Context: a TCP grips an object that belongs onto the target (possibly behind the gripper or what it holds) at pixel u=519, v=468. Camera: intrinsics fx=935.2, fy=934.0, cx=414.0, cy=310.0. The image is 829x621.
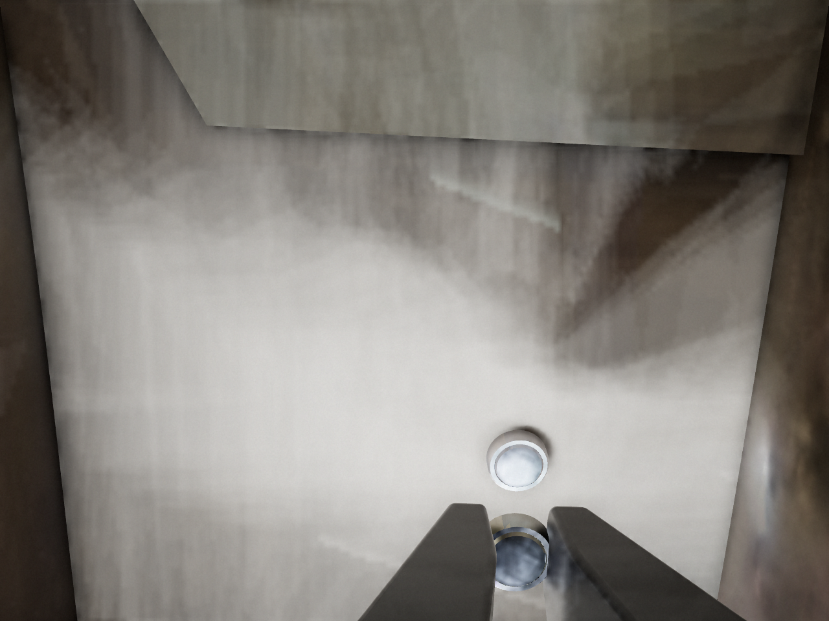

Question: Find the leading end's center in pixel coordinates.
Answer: (513, 545)

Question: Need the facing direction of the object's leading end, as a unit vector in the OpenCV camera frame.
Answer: [0.00, -0.28, 0.96]

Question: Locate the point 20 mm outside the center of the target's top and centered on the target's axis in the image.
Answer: (539, 551)

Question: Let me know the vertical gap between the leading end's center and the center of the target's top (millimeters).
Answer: 24.5 mm

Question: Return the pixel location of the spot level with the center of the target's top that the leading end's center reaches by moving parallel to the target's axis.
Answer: (492, 443)

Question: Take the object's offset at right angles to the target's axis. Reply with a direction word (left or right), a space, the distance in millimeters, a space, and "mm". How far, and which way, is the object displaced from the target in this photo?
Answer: left 2.9 mm

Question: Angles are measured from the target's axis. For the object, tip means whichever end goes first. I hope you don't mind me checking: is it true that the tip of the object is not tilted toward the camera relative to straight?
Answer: Yes

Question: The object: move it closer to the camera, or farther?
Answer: Farther

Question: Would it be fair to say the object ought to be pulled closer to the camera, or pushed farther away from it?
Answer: pushed
